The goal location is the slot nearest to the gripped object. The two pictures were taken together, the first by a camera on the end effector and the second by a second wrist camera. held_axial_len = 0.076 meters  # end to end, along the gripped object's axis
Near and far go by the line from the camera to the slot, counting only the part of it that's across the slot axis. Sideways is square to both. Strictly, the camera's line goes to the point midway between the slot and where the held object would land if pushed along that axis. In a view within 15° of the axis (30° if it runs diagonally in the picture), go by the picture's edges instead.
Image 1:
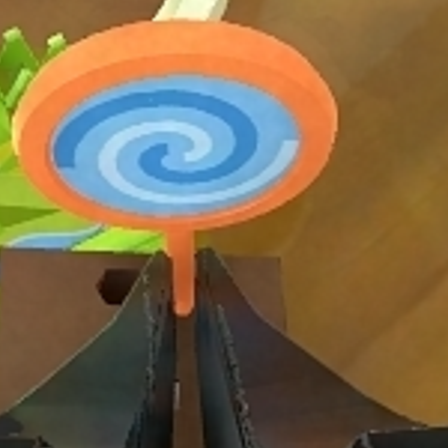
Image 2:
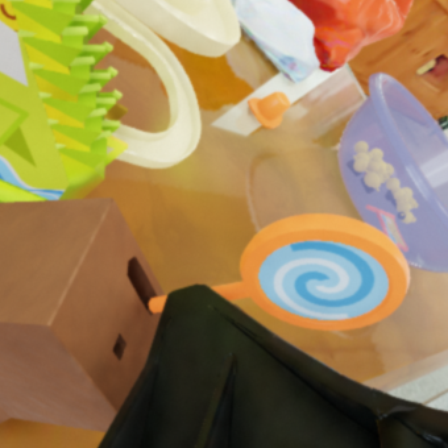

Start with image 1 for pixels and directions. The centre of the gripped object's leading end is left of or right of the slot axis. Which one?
Right
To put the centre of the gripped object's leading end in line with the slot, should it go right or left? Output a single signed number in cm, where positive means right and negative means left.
-0.51
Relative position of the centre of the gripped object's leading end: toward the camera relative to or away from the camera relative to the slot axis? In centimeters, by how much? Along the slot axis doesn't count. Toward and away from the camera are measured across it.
0.24 cm toward
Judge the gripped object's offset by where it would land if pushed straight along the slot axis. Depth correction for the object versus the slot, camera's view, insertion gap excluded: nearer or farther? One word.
farther
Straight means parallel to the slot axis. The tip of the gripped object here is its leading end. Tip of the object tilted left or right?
Right
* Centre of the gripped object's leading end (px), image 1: [181, 306]
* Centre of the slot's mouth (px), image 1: [160, 288]
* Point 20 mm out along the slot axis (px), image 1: [179, 247]
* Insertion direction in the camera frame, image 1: [-0.17, 0.51, 0.84]
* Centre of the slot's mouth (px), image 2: [143, 286]
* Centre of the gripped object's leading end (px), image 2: [150, 305]
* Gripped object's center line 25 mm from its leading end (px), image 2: [222, 293]
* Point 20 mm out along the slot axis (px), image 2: [203, 288]
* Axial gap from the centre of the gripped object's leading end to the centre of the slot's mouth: 0.27 cm
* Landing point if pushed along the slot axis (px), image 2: [142, 305]
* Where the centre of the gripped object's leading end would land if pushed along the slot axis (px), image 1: [178, 311]
